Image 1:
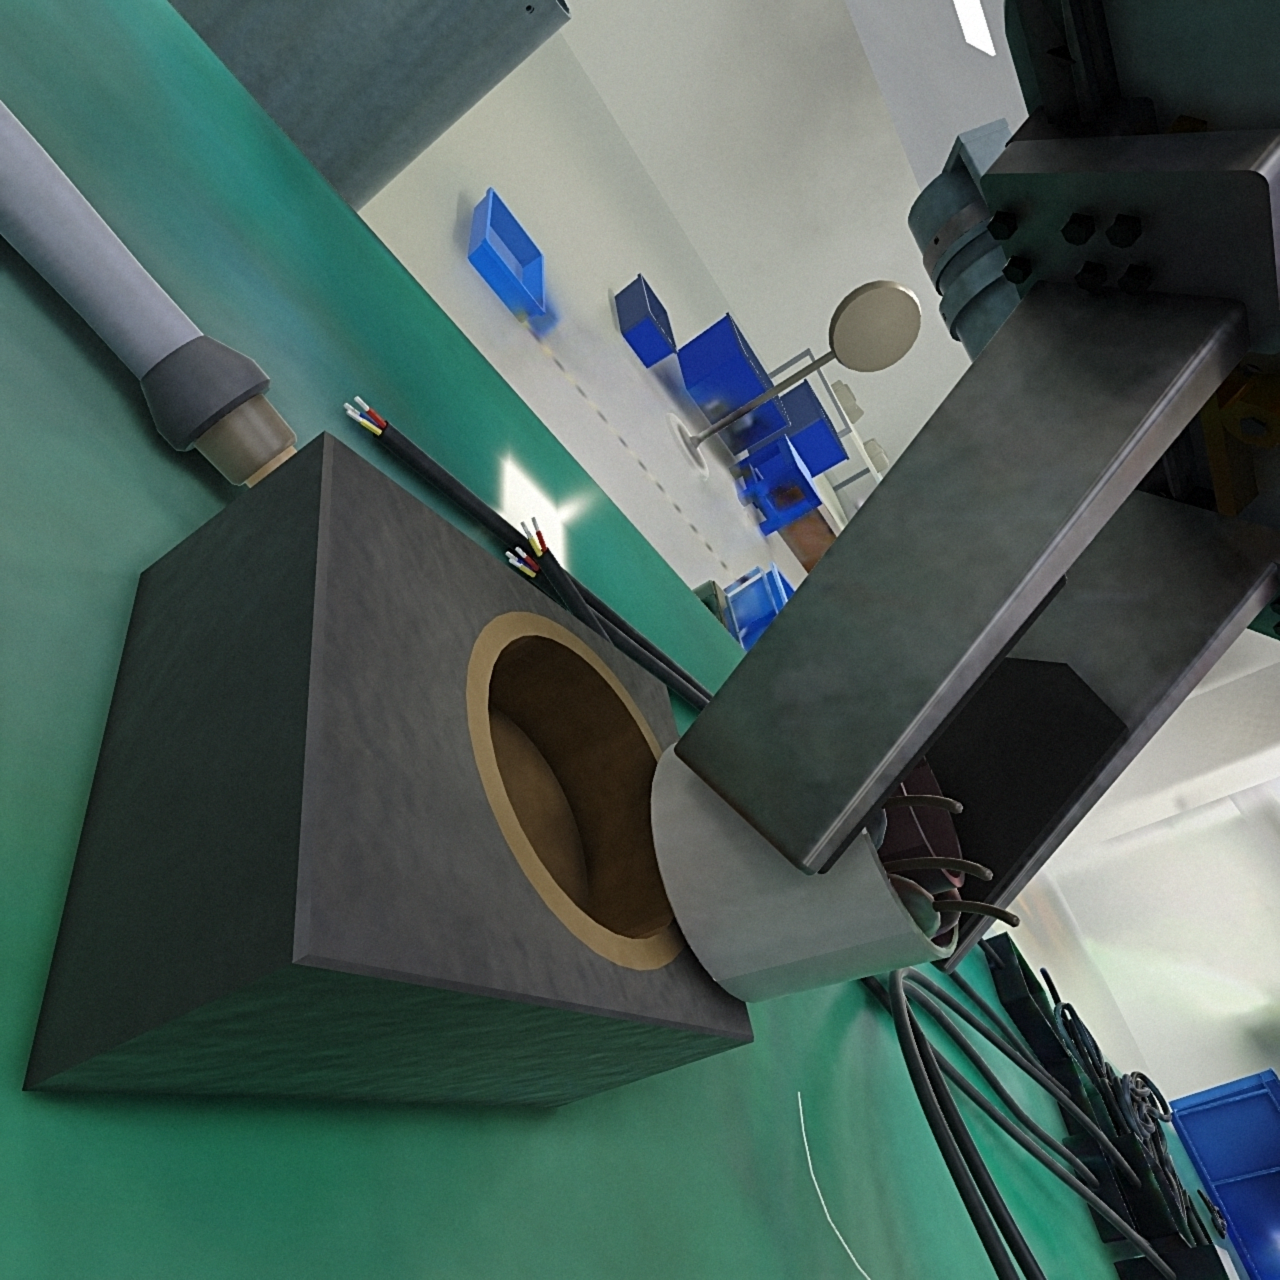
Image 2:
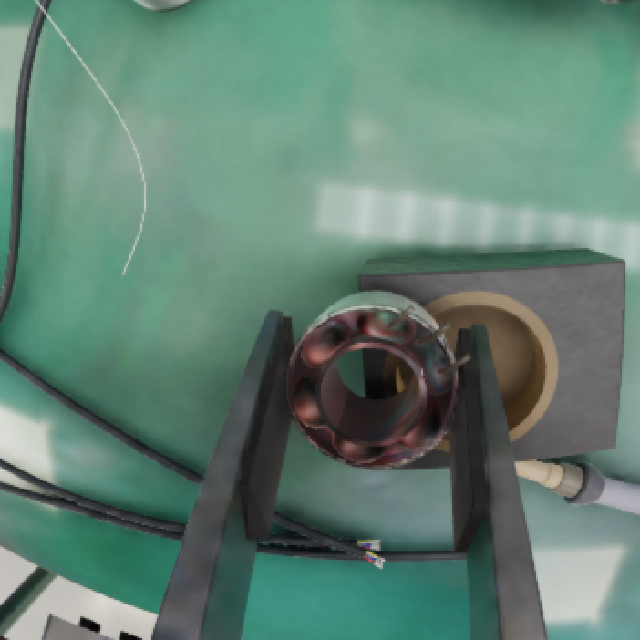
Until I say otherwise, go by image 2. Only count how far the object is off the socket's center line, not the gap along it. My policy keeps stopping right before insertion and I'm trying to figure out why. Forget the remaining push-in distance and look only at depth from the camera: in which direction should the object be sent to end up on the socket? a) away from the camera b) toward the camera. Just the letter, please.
a
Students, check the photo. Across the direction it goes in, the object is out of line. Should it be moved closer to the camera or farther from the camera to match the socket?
Farther
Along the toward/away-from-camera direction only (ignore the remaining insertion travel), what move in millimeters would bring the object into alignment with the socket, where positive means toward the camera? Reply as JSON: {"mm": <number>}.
{"mm": -10}
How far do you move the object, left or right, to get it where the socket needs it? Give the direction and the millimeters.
30 mm right
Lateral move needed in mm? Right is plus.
30 mm
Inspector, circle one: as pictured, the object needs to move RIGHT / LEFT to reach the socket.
Right
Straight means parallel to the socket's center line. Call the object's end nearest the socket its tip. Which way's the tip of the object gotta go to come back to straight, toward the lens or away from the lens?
Toward
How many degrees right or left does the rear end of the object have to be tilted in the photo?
2° left.
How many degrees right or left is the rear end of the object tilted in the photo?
2° right.
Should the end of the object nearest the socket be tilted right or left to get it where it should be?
right
